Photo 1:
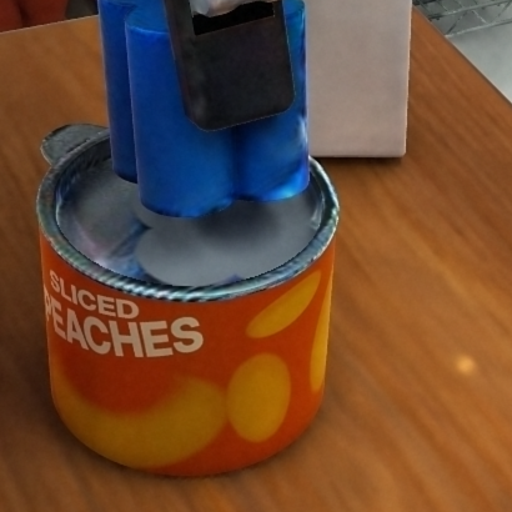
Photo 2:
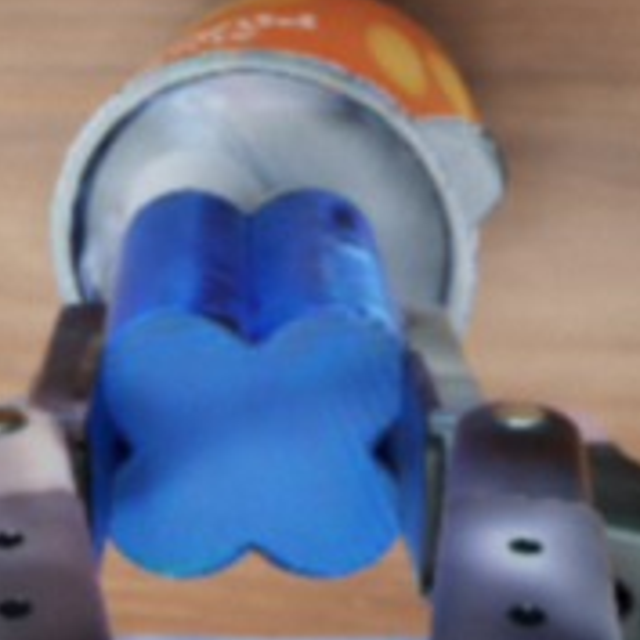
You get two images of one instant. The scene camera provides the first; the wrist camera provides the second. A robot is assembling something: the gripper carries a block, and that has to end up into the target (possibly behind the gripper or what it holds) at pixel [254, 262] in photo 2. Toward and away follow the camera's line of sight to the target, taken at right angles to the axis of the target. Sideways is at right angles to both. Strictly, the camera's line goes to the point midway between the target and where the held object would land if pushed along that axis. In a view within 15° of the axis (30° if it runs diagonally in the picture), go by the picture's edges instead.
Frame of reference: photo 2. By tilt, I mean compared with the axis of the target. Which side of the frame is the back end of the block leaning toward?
Right
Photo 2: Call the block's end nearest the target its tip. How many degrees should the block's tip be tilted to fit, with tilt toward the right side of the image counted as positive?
11°
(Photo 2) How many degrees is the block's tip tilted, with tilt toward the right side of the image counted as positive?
-11°
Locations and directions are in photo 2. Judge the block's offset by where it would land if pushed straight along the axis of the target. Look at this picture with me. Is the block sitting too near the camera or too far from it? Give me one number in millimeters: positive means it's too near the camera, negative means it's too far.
-4.3 mm
